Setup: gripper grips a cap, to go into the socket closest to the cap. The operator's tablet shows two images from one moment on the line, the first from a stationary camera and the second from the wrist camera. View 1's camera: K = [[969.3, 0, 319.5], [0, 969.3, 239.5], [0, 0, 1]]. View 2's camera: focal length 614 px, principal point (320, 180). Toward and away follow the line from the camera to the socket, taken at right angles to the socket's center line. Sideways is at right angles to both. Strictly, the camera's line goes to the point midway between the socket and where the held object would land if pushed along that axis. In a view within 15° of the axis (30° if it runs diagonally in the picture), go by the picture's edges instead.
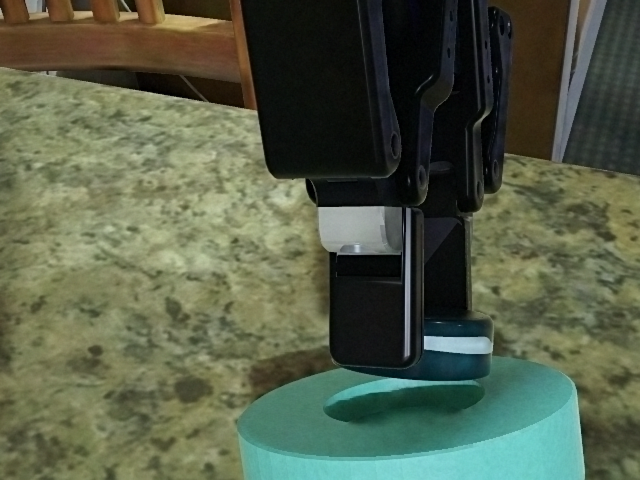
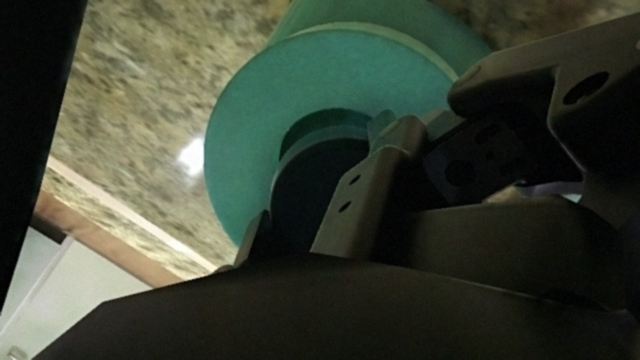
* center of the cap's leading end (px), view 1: (410, 366)
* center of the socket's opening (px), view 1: (403, 398)
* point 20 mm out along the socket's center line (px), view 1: (394, 322)
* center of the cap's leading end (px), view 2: (341, 192)
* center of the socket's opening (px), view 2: (339, 176)
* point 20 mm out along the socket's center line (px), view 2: (327, 200)
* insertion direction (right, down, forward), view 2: [0.18, -0.33, 0.93]
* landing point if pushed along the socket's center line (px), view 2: (345, 183)
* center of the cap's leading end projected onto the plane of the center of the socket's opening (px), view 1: (414, 397)

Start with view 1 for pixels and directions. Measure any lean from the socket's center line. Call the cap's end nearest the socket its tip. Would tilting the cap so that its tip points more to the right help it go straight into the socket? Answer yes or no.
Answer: yes

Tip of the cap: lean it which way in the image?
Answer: Right

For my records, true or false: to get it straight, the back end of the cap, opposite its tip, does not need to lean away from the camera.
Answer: True

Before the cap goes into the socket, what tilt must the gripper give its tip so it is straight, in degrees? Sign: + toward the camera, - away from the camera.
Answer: -5°

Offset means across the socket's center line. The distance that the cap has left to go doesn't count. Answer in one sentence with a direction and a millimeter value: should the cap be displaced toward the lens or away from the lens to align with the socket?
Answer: It should be displaced 0.9 mm away from the lens.

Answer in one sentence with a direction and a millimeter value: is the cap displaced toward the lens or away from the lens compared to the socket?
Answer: It is displaced 0.9 mm toward the lens.

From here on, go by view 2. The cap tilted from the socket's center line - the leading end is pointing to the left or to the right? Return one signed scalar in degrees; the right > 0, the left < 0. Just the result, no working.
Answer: -11

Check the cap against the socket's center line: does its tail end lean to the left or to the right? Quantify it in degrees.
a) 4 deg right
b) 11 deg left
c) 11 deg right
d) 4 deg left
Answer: c
